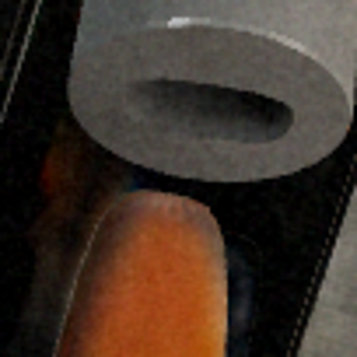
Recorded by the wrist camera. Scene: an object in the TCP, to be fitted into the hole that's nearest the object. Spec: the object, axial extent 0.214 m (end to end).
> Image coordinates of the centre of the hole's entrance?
[205, 111]
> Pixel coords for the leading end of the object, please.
[165, 198]
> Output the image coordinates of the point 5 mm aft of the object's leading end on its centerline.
[158, 247]
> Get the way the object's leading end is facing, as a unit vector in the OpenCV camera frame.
[0.17, -0.95, 0.26]
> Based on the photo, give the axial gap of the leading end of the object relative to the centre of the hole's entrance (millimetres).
10.9 mm
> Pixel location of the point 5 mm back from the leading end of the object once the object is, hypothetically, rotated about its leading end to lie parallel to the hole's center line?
[159, 243]
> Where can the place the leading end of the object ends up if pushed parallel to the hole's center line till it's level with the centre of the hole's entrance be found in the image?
[178, 108]
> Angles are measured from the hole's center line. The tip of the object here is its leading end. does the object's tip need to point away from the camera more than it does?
yes
